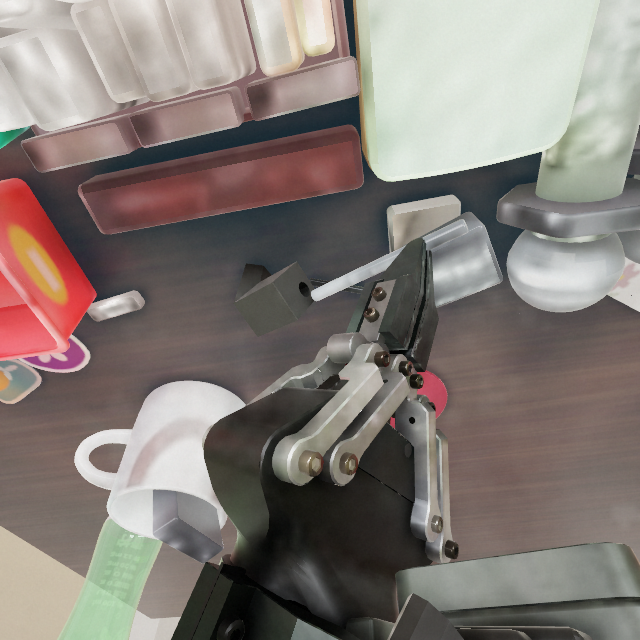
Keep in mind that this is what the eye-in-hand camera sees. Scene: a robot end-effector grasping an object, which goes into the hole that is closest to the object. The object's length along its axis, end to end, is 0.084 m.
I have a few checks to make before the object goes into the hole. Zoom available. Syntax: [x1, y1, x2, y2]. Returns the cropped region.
[260, 250, 360, 350]
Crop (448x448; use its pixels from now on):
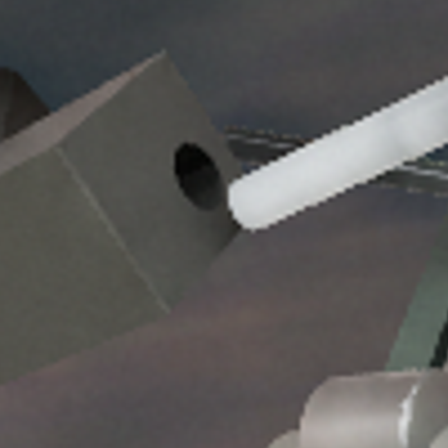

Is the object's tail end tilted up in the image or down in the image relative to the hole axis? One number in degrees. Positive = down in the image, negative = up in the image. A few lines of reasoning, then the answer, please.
Leading end at (242, 206)
20 mm back along its center line: (373, 145)
If it were straight, that would be at (369, 147)
The difference has a component of 0.1 px up in the image
At about 8.6 px/mm, that's 0.1 / 8.6 = 0.0 mm
Its tail end leans asin(0.0 / 20) = 0° that way
So: 0

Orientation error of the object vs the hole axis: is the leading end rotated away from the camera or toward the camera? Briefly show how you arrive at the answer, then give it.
If it were straight, the object would be seen about 55° from end-on
It's seen about 58° from end-on
Its tail end leans 58 - 55 = 3° away from the camera, so its leading end points toward the camera
So: Toward
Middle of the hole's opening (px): (198, 176)
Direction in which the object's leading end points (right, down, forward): [-0.78, 0.32, 0.54]
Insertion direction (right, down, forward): [-0.75, 0.31, 0.58]
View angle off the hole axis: 54°
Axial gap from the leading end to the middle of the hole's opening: 3.7 mm
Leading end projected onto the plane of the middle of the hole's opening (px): (219, 217)
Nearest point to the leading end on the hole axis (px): (220, 166)
